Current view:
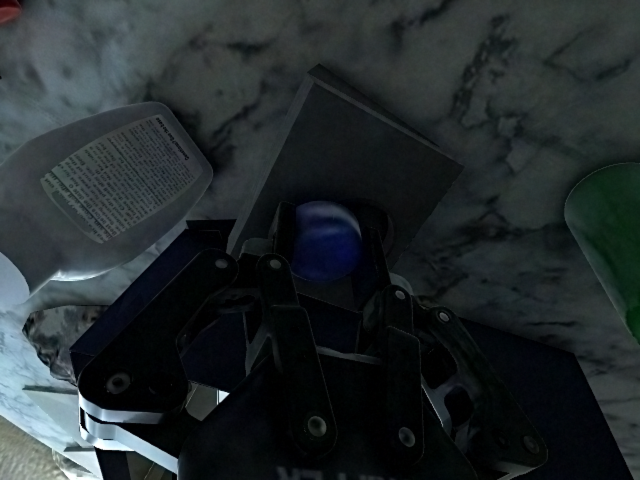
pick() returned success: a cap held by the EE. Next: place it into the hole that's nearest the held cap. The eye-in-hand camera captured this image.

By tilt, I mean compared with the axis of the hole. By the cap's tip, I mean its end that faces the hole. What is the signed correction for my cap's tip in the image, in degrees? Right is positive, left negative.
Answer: -9°
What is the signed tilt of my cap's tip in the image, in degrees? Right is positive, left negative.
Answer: 9°
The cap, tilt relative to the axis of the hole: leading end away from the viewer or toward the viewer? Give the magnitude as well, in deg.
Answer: 9 degrees toward
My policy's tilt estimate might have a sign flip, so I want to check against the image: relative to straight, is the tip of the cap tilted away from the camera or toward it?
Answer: The tip is tilted toward the camera.
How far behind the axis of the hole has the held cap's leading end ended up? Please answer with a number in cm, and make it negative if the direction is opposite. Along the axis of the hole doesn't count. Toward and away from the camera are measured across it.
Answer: -1.4
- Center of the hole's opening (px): (352, 239)
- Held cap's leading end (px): (320, 232)
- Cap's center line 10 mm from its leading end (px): (320, 245)
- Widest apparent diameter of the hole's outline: 85 px
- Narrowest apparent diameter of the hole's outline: 70 px
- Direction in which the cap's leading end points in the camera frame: [-0.02, -0.66, 0.75]
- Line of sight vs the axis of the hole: 33 degrees
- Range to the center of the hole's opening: 19.8 cm
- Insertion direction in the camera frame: [-0.13, -0.51, 0.85]
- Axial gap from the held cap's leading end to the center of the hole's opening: 0.7 cm
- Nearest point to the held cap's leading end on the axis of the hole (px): (355, 246)
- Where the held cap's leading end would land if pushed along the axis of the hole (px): (318, 225)
